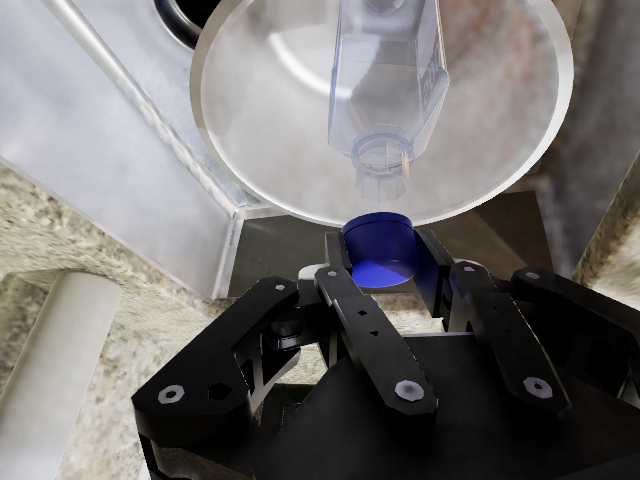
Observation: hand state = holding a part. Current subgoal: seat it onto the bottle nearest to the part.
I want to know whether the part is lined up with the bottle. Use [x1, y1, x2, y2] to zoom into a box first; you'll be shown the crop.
[250, 80, 460, 290]
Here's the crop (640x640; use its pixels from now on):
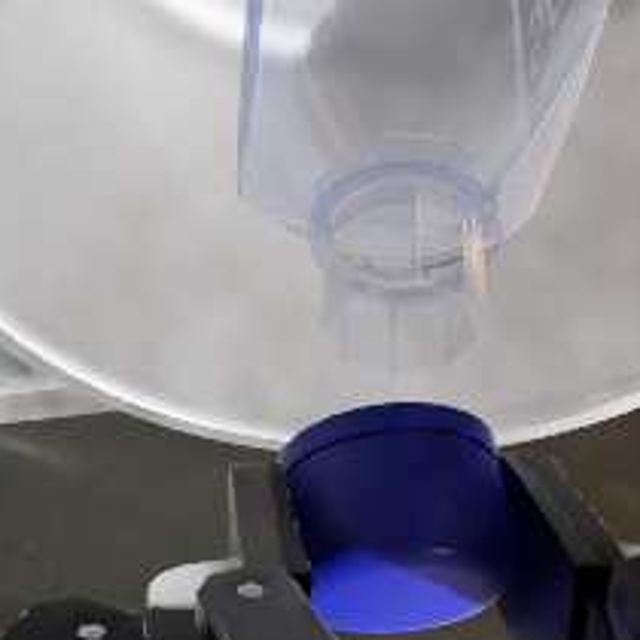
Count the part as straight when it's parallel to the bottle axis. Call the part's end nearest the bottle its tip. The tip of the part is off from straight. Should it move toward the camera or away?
away
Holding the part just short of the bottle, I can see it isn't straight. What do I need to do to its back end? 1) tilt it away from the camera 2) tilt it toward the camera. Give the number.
2
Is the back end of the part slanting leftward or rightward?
It slants rightward.
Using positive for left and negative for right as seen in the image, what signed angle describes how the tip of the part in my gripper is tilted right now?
7.2°
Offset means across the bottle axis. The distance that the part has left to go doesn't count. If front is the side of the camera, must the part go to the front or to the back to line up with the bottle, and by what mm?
To the back, 3.7 mm.
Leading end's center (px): (384, 459)
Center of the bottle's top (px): (403, 332)
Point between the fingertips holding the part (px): (385, 514)
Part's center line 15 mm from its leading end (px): (397, 553)
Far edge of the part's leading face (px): (384, 506)
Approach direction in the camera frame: [0.08, -0.86, 0.50]
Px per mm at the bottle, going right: 6.4
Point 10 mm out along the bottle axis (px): (403, 384)
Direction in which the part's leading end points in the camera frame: [-0.05, -0.89, 0.46]
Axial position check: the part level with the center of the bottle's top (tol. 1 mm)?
No
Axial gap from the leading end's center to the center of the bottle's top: 26.0 mm
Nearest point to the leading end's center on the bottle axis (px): (403, 472)
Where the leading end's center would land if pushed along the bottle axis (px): (386, 317)
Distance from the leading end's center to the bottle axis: 4.6 mm
